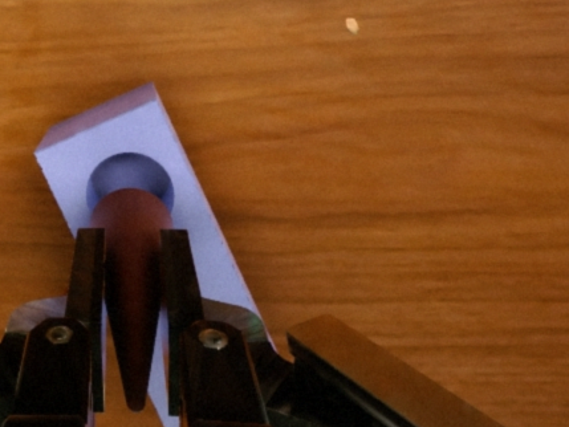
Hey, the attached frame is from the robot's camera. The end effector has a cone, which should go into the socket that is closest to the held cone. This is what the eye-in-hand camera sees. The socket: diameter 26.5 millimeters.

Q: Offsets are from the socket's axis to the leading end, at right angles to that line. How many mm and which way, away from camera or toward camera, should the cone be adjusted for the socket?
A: 9.1 mm toward the camera.
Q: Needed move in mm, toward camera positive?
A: 9.1 mm
